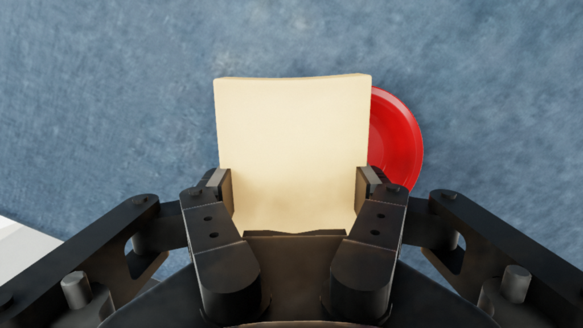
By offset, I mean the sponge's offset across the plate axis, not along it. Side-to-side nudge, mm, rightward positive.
33 mm
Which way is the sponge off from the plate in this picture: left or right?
left
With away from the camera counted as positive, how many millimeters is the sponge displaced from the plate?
-15 mm
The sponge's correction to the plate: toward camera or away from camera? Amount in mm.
Away from camera, 15 mm.
